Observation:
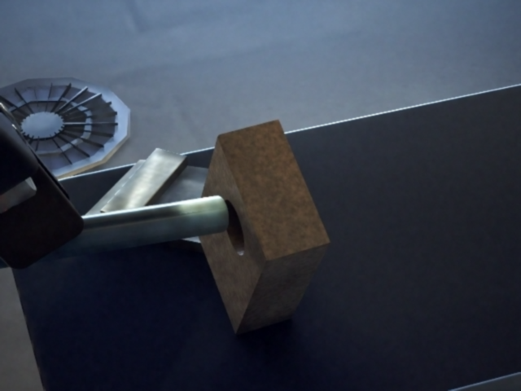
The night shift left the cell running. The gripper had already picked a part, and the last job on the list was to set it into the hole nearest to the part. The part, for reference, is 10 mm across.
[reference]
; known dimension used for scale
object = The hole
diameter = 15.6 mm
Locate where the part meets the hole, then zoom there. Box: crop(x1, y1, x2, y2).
crop(90, 90, 310, 310)
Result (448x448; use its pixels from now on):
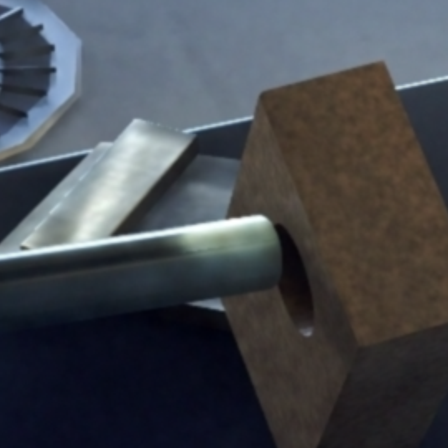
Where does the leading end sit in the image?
[267, 251]
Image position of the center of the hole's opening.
[292, 279]
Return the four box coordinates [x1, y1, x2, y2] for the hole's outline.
[270, 223, 314, 336]
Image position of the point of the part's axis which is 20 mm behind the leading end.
[127, 273]
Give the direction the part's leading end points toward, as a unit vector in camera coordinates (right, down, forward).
[0.89, -0.13, 0.44]
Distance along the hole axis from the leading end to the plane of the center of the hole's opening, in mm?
3 mm
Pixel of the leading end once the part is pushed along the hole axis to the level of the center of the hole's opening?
[288, 246]
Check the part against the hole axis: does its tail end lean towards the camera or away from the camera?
towards
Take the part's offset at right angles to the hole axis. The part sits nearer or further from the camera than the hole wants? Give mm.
Nearer, 3 mm.
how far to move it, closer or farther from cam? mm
farther, 3 mm
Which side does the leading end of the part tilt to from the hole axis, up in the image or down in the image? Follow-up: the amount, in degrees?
6° down
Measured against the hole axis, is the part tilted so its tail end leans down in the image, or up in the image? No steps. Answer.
up
